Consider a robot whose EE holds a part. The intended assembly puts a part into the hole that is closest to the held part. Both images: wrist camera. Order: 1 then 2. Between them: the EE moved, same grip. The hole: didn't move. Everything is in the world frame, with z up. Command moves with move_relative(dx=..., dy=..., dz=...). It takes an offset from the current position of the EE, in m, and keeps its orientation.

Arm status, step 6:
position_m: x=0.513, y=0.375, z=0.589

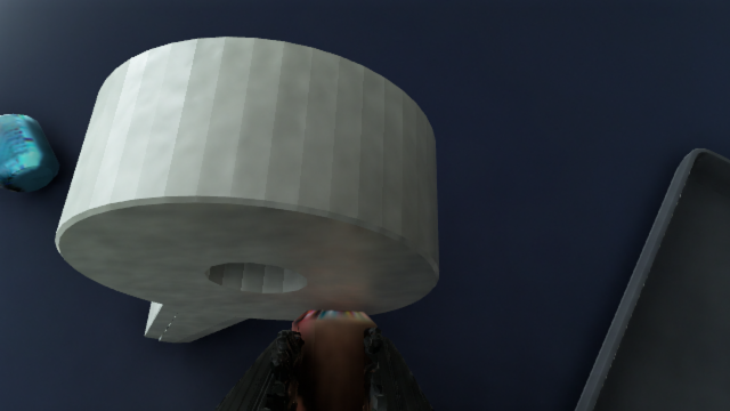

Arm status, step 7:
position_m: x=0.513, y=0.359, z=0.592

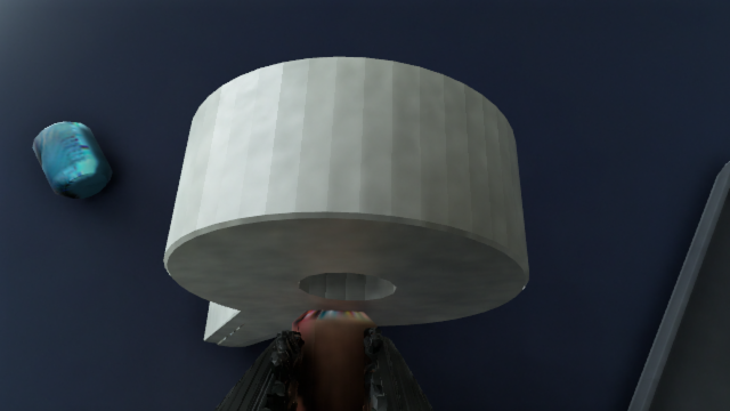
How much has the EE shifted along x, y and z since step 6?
x=0.000, y=-0.016, z=0.003
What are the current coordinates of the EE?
x=0.513, y=0.359, z=0.592
